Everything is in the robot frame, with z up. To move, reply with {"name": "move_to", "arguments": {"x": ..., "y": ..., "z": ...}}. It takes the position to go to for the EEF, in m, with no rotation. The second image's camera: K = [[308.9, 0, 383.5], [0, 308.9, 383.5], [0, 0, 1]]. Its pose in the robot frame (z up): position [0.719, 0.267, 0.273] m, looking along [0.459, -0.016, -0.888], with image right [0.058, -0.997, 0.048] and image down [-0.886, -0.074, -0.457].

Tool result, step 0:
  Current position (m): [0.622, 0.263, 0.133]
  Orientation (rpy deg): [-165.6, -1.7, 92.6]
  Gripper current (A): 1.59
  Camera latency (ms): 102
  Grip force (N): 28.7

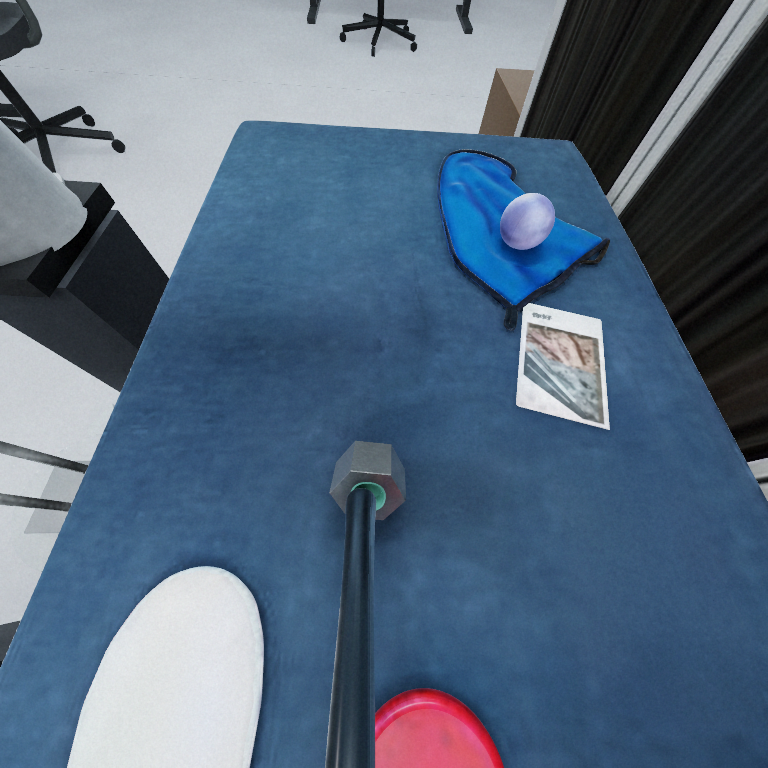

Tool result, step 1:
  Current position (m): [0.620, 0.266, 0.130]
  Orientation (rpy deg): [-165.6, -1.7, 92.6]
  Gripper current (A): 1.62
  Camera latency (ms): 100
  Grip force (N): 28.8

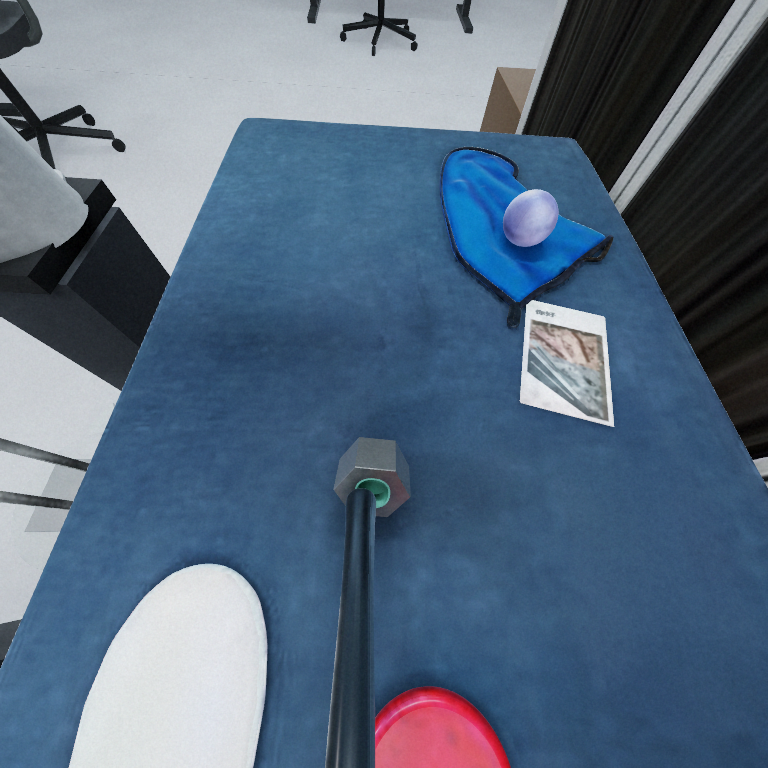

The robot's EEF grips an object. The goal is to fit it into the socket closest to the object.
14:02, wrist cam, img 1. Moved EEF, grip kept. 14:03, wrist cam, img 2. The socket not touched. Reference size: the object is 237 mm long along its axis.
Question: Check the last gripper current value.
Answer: 1.62 A
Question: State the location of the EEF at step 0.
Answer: [0.622, 0.263, 0.133]
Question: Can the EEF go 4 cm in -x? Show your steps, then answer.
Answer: Now at [0.620, 0.266, 0.130]
Move by [-0.040, 0.000, 0.000]
x: 0.620 - 0.040 = 0.580
y: 0.266 + 0.000 = 0.266
z: 0.130 + 0.000 = 0.130
=> {"name": "move_to", "arguments": {"x": 0.580, "y": 0.266, "z": 0.130}}
